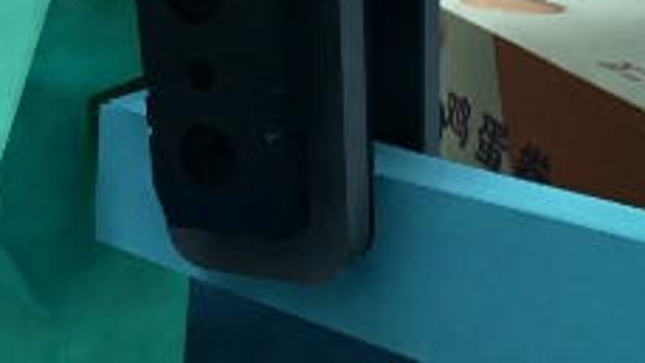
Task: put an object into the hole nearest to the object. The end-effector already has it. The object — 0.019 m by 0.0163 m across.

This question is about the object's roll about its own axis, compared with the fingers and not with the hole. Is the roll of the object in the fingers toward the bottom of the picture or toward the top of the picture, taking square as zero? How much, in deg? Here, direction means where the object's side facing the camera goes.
Down, 2°
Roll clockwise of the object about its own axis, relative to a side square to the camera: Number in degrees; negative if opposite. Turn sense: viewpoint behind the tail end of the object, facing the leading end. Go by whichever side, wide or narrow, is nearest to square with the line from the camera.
-24
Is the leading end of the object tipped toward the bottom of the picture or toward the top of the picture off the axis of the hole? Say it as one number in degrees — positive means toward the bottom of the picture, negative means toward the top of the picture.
-2
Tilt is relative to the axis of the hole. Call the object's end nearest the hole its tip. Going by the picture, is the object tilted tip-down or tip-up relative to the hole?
tip-up
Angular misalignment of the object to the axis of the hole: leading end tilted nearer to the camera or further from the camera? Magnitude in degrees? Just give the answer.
0°
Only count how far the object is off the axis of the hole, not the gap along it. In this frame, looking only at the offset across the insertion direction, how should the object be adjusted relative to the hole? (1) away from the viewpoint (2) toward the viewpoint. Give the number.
1
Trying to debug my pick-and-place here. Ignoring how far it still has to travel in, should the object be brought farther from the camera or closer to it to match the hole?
Farther
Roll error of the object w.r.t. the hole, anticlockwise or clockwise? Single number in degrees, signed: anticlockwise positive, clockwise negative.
-4
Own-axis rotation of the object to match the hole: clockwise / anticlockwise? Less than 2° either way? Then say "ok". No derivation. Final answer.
Anticlockwise
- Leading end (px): (136, 158)
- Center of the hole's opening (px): (128, 149)
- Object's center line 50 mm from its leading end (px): (522, 279)
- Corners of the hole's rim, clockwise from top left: (86, 97), (164, 66), (163, 193), (91, 234)
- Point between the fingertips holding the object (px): (304, 180)
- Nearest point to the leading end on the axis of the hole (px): (152, 155)
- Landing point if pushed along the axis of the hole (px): (112, 151)
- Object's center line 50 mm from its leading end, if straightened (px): (527, 265)
